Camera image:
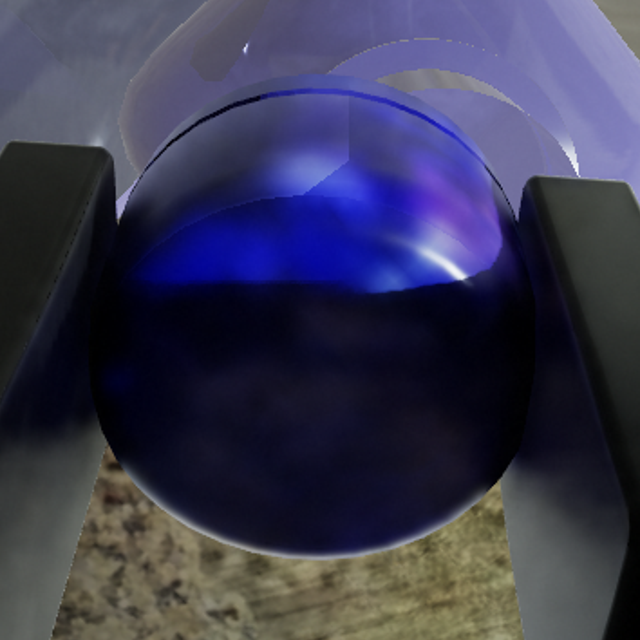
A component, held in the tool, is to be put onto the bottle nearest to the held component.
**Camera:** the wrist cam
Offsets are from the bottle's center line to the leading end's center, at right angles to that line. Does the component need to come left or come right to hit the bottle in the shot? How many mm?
Right, 10 mm
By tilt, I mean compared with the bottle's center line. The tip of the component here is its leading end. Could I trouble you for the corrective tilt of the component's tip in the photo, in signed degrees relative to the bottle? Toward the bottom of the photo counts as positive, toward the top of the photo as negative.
+14°
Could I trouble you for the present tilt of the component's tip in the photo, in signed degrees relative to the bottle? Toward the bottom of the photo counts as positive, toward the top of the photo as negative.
-14°
